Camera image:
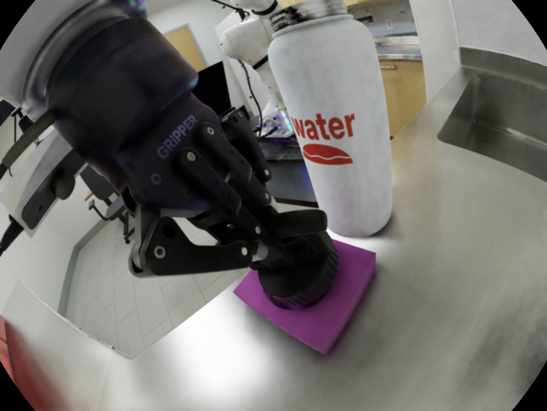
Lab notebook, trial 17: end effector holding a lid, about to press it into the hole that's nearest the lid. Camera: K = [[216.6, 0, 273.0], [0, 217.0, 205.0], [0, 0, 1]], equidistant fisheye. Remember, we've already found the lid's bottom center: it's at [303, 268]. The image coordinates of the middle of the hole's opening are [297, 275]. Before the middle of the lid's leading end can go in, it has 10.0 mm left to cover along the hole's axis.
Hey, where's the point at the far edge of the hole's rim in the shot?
[284, 249]
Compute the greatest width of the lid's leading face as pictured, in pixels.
78 px
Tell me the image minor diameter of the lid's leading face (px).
59 px
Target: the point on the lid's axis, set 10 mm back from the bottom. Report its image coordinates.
[297, 263]
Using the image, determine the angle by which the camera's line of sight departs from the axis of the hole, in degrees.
33 deg
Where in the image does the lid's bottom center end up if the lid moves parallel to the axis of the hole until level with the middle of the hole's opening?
[305, 273]
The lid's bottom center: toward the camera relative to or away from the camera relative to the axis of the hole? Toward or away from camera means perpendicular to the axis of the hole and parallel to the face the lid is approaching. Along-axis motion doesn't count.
Toward
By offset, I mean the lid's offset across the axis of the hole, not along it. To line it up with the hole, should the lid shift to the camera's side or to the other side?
the other side
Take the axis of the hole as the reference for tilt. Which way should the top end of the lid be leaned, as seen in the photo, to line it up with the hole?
Right
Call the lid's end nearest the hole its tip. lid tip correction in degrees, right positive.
-15
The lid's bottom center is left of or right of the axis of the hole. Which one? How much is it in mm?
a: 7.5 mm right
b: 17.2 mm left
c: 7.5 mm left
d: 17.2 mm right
a
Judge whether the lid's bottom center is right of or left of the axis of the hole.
Right
